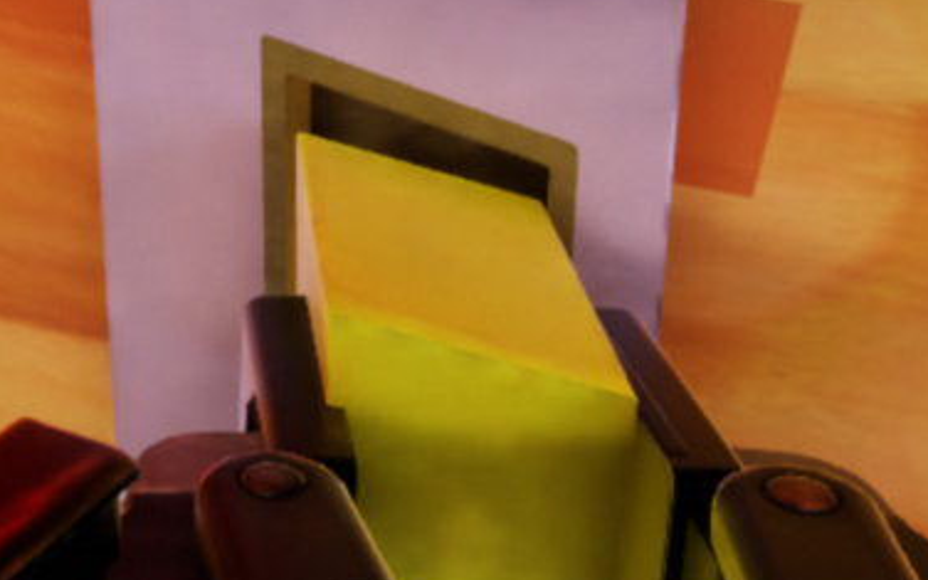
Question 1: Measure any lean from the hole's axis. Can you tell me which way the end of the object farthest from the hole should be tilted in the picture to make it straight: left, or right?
Left
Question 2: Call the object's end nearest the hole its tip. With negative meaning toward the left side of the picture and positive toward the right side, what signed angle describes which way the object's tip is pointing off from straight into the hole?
-12°
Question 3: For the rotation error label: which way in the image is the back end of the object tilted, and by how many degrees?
Right, 12°
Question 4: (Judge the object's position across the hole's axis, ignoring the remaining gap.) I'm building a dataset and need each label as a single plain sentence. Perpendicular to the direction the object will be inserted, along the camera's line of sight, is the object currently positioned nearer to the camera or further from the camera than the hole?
It is positioned further from the camera.
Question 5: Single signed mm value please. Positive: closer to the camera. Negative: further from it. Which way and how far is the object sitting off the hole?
-2.8
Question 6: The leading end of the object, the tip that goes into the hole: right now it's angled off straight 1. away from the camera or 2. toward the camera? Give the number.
1
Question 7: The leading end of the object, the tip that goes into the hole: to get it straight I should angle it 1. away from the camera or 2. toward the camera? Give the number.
2
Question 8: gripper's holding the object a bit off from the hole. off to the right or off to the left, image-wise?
to the right
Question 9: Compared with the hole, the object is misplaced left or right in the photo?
Right
